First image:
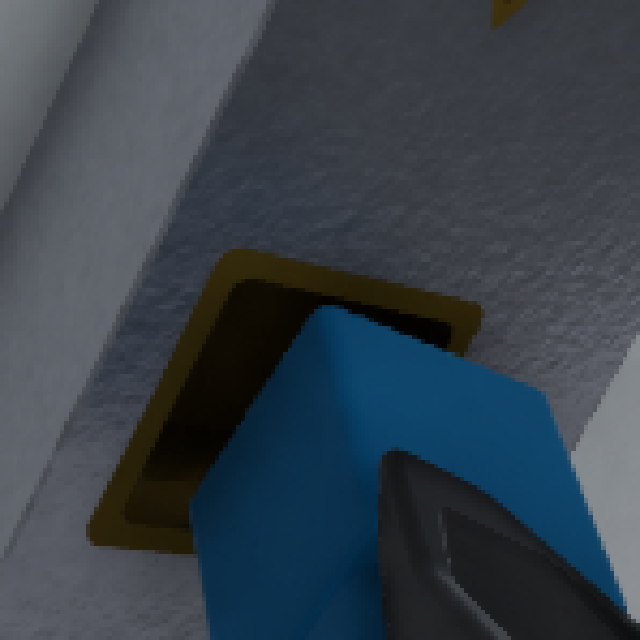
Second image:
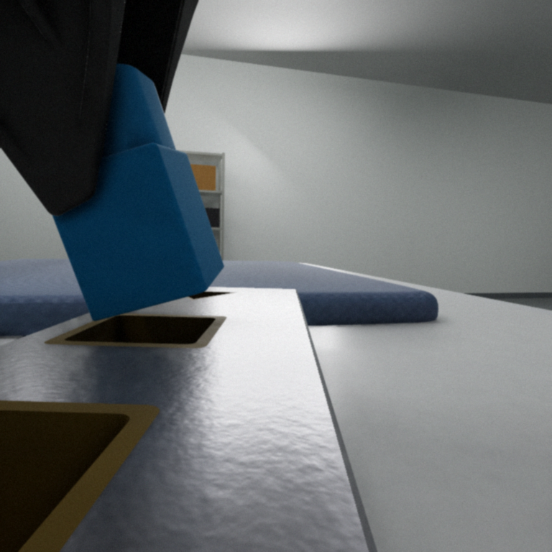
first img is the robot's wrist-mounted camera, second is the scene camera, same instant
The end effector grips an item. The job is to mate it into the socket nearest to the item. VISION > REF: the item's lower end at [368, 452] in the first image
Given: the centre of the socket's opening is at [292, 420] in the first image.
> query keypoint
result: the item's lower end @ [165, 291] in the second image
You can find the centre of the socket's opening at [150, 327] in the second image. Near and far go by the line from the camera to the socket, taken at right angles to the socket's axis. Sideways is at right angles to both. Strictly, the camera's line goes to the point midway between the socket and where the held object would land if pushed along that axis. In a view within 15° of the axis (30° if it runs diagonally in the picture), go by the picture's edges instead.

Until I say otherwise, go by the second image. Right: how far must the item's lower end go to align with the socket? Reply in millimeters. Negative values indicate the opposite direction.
-5

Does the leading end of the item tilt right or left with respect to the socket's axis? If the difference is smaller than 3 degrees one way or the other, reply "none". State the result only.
right

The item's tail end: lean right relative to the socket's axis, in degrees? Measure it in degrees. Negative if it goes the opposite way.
-18

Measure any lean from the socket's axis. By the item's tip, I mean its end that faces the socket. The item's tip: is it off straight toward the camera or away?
Away, by 2°.

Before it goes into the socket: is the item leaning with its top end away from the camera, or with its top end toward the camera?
toward

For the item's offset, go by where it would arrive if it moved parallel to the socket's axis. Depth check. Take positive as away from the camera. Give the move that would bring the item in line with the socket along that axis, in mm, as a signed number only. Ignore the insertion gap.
-2

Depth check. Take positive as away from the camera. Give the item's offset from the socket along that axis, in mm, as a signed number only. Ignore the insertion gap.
+2

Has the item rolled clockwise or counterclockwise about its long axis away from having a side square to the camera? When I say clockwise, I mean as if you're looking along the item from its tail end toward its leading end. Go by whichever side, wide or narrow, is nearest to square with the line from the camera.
clockwise

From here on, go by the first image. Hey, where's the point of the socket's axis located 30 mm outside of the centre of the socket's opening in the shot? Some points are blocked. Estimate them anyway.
[412, 567]

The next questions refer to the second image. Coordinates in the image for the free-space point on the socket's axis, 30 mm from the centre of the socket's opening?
[149, 225]

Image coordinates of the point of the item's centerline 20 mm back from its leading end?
[143, 227]

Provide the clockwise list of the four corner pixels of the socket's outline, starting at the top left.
[60, 340], [117, 315], [216, 317], [194, 344]

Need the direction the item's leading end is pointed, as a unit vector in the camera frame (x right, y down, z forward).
[0.27, 0.94, 0.21]

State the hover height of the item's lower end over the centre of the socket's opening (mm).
11

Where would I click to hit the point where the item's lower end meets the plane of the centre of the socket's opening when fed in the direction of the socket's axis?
[166, 325]

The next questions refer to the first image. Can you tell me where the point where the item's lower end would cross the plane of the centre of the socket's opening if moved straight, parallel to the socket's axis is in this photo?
[328, 404]

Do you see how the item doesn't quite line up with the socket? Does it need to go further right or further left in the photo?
It needs to go further left.

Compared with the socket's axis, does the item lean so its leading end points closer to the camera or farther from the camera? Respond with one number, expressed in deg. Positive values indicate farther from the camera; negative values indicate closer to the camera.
+11
